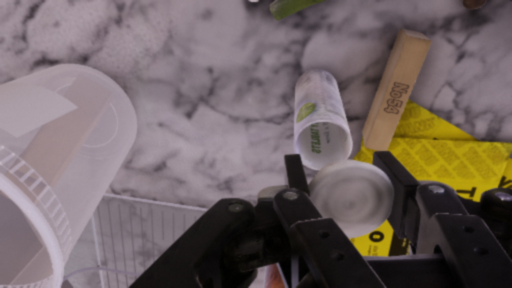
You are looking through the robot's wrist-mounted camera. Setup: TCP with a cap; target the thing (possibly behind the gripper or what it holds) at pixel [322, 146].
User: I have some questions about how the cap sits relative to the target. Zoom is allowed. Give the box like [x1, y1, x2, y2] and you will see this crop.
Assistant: [240, 70, 420, 250]
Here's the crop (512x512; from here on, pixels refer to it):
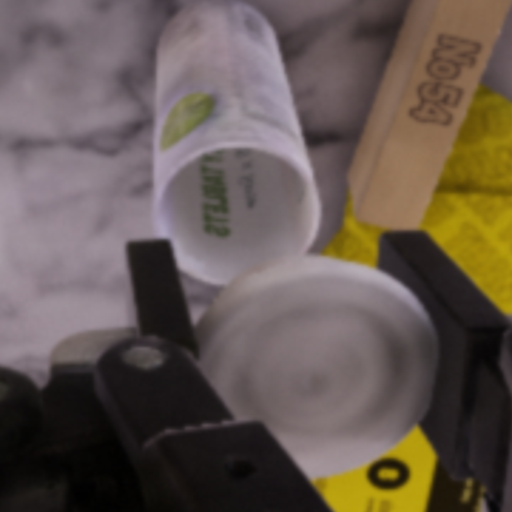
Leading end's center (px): (294, 337)
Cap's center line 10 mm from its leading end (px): (310, 378)
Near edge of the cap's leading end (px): (283, 256)
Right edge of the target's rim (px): (314, 205)
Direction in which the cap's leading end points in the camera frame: [-0.01, -0.45, 0.89]
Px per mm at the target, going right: 5.6
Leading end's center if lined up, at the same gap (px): (250, 355)
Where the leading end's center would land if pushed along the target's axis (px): (270, 200)
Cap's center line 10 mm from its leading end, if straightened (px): (301, 380)
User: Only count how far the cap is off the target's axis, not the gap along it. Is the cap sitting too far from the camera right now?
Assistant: No
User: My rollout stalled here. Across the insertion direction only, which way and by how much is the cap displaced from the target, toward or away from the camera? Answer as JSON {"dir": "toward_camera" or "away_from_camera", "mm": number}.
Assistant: {"dir": "toward_camera", "mm": 2.4}
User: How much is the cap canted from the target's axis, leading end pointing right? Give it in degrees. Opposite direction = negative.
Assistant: -7
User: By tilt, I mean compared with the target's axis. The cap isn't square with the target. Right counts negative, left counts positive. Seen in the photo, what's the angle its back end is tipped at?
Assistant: -7°
